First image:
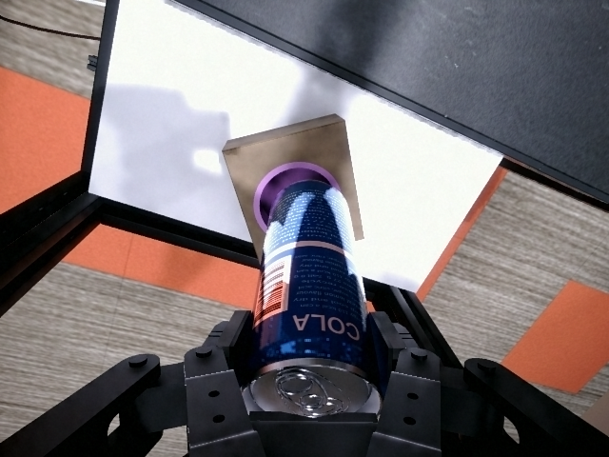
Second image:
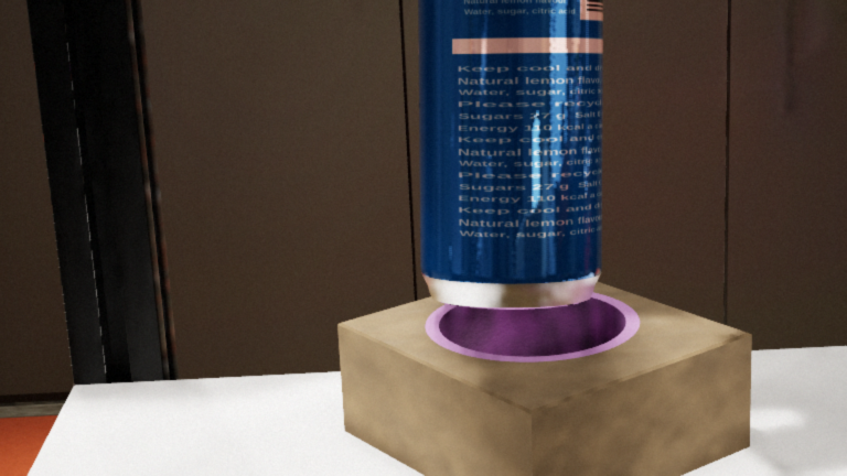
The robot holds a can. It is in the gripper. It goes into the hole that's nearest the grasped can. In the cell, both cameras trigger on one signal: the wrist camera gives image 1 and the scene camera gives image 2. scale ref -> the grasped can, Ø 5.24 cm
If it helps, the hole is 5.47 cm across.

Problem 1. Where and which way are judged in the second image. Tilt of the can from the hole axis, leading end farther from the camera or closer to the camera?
closer

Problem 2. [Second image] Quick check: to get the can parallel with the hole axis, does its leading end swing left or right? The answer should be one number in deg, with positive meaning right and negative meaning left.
2

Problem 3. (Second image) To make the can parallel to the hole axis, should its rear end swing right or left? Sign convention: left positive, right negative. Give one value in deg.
2

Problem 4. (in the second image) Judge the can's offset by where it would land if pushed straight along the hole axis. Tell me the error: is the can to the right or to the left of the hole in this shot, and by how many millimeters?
To the left, 5.9 millimeters

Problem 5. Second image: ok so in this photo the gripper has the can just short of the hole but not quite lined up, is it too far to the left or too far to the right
too far to the left

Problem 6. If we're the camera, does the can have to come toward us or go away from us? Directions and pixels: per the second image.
away from us

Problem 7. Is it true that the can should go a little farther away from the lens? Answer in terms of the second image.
Yes
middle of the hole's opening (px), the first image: (298, 205)
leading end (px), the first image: (309, 209)
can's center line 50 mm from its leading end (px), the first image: (309, 256)
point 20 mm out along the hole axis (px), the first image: (301, 217)
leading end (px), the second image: (511, 297)
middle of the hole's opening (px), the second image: (531, 321)
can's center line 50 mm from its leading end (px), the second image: (510, 124)
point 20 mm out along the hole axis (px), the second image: (530, 257)
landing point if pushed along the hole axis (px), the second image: (512, 326)
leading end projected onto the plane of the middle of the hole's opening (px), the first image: (308, 204)
